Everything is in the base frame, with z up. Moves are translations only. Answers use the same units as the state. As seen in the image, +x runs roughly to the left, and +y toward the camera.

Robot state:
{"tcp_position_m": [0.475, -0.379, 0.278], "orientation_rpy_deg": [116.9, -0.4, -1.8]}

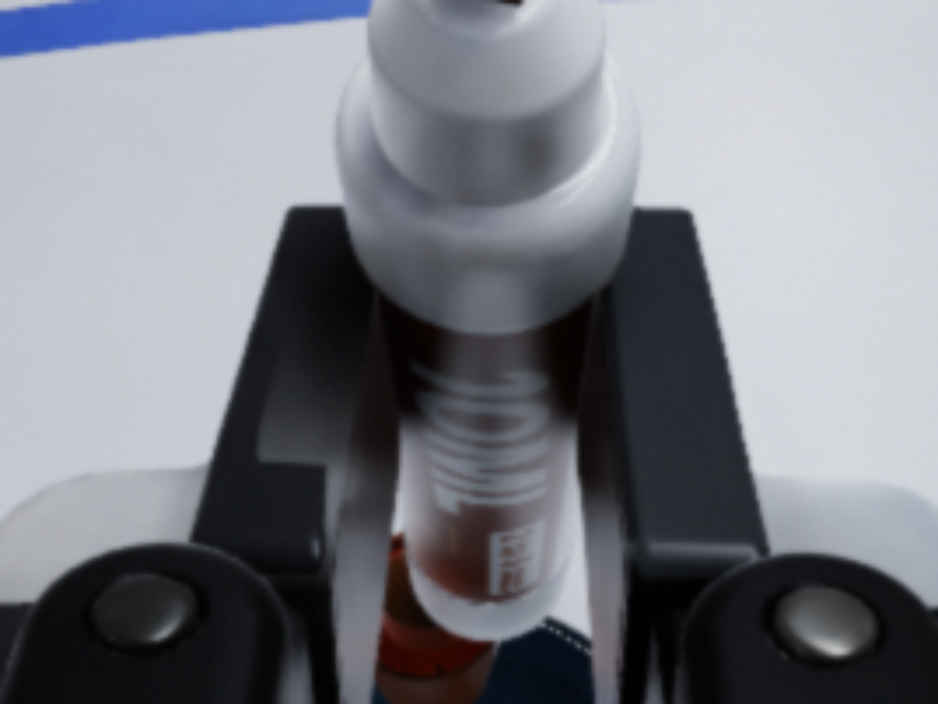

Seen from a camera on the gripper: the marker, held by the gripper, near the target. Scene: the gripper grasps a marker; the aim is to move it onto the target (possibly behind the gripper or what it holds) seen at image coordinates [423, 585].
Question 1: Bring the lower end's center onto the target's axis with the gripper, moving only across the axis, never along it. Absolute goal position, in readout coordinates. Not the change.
[0.482, -0.377, 0.278]
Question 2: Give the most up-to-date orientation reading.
[116.9, -0.4, -1.8]
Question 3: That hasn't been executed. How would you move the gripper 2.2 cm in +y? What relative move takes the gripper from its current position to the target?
[0.000, 0.022, 0.000]
